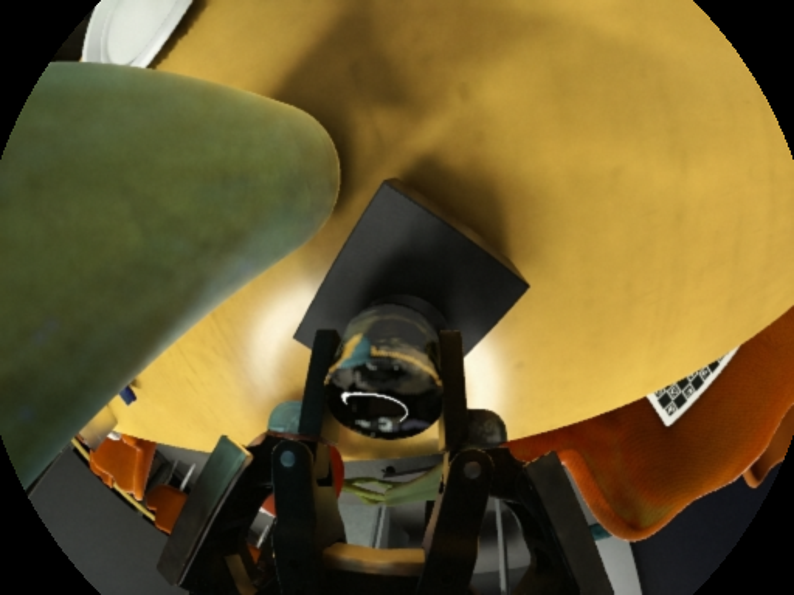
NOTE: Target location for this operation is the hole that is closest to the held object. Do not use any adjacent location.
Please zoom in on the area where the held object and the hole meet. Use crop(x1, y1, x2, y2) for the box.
crop(310, 230, 540, 460)
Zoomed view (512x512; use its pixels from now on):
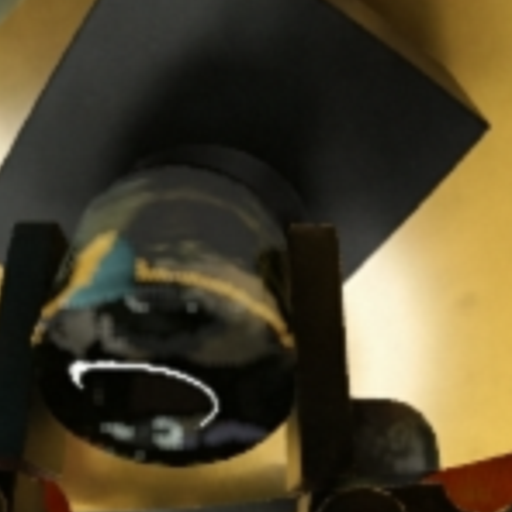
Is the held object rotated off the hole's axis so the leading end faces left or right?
left
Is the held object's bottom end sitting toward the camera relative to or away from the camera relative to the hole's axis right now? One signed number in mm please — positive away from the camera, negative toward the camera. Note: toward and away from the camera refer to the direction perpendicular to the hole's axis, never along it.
0.6
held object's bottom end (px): (181, 252)
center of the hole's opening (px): (205, 239)
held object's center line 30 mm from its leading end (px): (167, 374)
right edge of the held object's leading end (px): (281, 269)
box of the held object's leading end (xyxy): [79, 162, 283, 328]
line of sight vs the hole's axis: 34°
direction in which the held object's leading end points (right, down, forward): [0.05, -0.44, 0.90]
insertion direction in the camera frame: [0.12, -0.43, 0.90]
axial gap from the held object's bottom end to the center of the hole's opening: 4.8 mm
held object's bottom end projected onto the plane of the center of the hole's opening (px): (184, 238)
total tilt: 4°
